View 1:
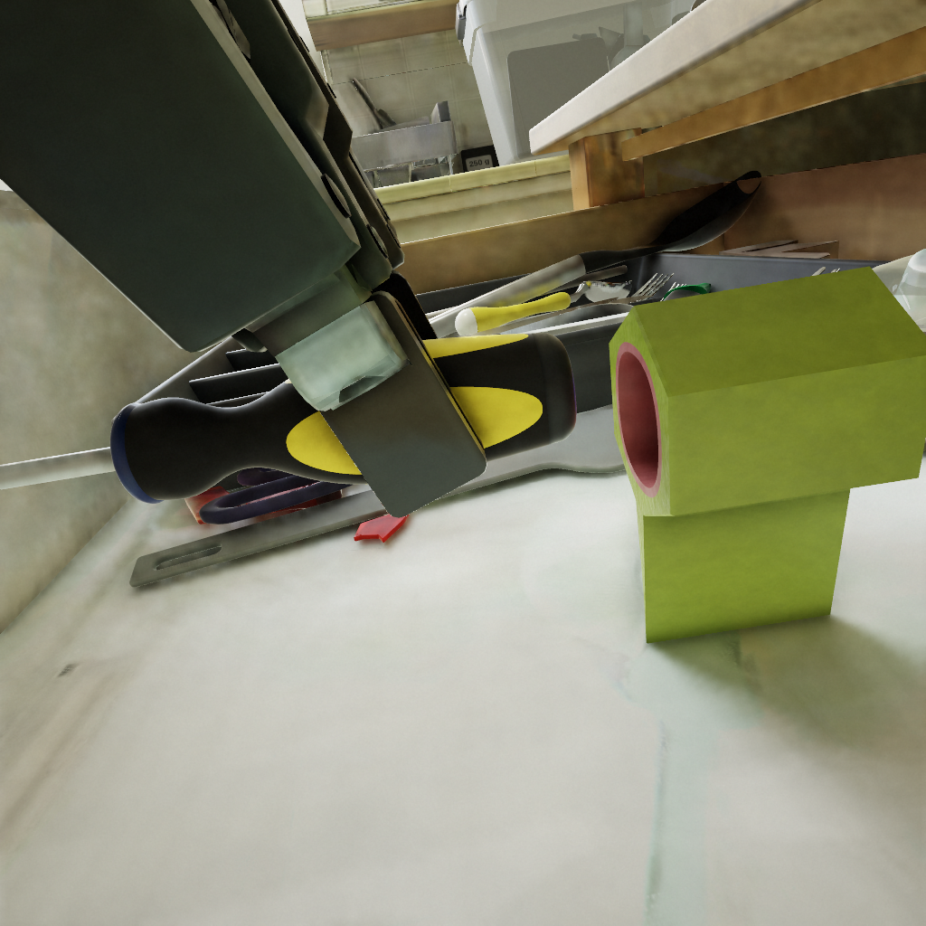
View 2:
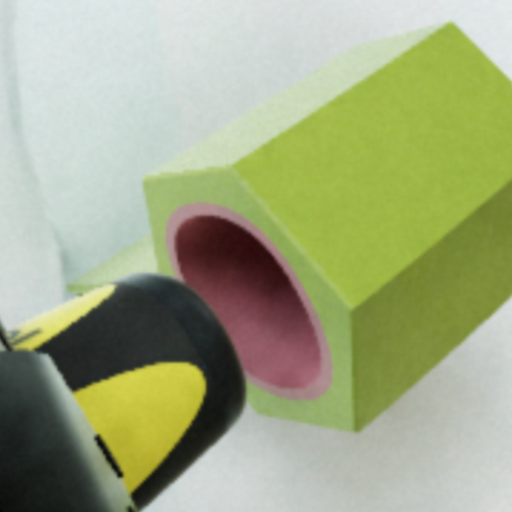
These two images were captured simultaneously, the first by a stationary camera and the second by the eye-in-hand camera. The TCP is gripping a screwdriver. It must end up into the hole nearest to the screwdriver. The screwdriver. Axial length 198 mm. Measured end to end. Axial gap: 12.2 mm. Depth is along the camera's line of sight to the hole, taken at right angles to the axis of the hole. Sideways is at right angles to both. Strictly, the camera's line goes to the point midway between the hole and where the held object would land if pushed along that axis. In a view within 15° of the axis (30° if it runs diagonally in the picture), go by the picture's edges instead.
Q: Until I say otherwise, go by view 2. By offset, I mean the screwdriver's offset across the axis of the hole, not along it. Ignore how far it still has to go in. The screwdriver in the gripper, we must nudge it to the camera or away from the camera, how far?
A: Away from the camera, 9.7 mm.
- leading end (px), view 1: [572, 383]
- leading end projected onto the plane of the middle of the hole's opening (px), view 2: [271, 284]
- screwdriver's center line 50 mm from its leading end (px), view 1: [342, 421]
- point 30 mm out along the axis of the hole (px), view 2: [74, 422]
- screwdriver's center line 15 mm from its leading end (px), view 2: [110, 396]
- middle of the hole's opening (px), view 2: [245, 304]
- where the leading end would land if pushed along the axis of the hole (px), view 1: [629, 374]
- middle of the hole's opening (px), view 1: [636, 419]
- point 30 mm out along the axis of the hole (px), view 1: [496, 442]
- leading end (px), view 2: [203, 333]
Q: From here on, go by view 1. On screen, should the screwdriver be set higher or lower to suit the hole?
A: lower
